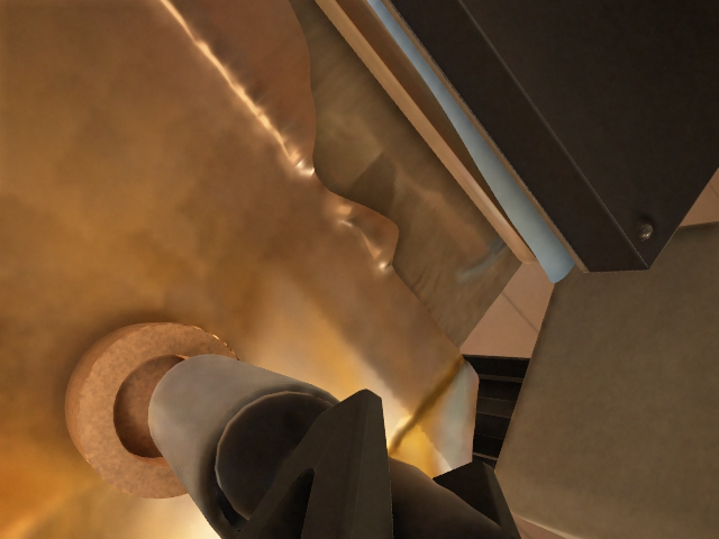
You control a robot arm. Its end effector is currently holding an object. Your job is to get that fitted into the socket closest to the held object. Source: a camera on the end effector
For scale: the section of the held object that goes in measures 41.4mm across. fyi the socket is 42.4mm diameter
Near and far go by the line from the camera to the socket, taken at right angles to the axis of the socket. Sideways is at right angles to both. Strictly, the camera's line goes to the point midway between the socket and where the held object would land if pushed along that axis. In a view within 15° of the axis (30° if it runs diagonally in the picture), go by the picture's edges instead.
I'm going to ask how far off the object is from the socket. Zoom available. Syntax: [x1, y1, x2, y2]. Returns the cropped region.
[40, 179, 400, 539]
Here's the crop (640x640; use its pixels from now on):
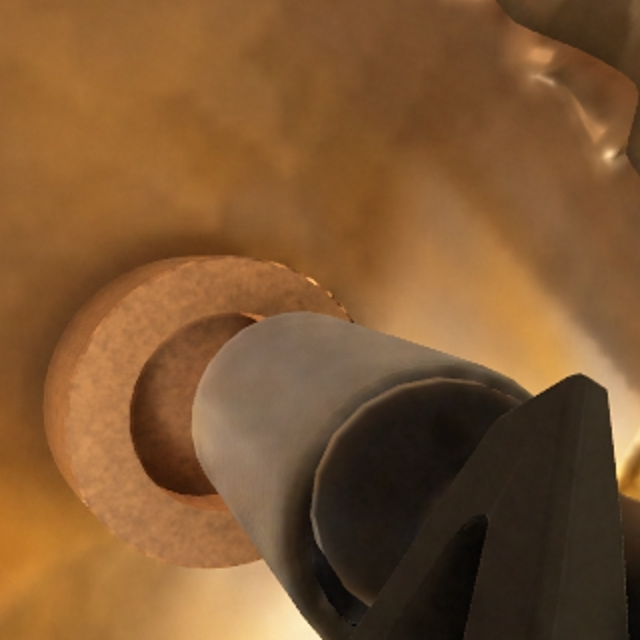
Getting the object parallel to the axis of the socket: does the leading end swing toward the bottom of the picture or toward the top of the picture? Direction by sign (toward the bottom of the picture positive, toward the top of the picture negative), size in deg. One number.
5
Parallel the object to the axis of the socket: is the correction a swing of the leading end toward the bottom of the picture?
yes
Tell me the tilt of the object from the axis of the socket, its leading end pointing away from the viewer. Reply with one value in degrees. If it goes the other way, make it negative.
3
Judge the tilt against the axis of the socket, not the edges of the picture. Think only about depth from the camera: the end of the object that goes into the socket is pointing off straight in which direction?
Away from the camera
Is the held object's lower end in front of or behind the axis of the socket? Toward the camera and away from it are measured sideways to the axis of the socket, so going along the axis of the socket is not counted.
behind
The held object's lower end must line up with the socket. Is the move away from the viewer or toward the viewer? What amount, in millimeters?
toward, 5.6 mm
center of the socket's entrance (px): [230, 410]
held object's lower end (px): [295, 412]
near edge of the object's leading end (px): [200, 374]
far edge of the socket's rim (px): [316, 444]
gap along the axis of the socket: 24.7 mm
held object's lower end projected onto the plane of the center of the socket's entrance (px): [261, 400]
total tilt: 6°
